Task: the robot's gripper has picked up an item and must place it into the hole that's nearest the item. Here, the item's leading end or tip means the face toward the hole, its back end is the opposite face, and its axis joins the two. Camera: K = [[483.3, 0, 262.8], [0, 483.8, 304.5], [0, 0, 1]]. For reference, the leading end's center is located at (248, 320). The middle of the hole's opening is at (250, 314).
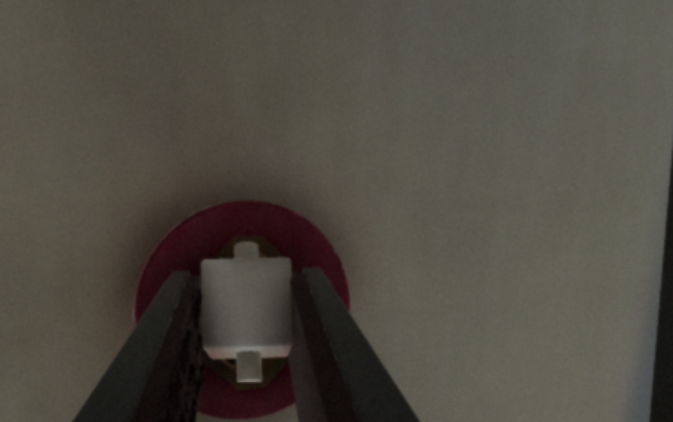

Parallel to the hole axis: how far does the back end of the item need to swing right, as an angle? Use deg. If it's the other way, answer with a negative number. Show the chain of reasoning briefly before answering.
Leading end at (248, 320)
10 mm back along its center line: (247, 309)
If it were straight, that would be at (261, 329)
The difference has a component of 12.1 px left
At about 4.84 px/mm, that's 12.1 / 4.84 = 2.5 mm
Its back end leans asin(2.5 / 10) = 14° that way, so its leading end points right
Answer: 14
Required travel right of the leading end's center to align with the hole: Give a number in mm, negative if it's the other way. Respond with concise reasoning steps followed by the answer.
Leading end at (248, 320), hole at (250, 314)
Gap along the axis ≈ 6.9 mm
Pushed straight in, it lands at (240, 314)
Its miss has a component of 9.2 px left
Scale that way ≈ 4.16 px/mm
Offset = 9.2 / 4.16 = 2.2 mm
Answer: 2.2
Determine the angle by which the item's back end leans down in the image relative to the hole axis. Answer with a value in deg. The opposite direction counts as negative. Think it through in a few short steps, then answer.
Leading end at (248, 320)
10 mm back along its center line: (247, 309)
If it were straight, that would be at (261, 329)
The difference has a component of 19.7 px up in the image
At about 4.93 px/mm, that's 19.7 / 4.93 = 4.0 mm
Its back end leans asin(4.0 / 10) = 24° that way, so its leading end points down in the image
Answer: -24
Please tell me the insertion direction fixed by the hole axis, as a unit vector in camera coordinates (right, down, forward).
[-0.29, -0.16, 0.94]
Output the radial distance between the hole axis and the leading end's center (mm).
2.2
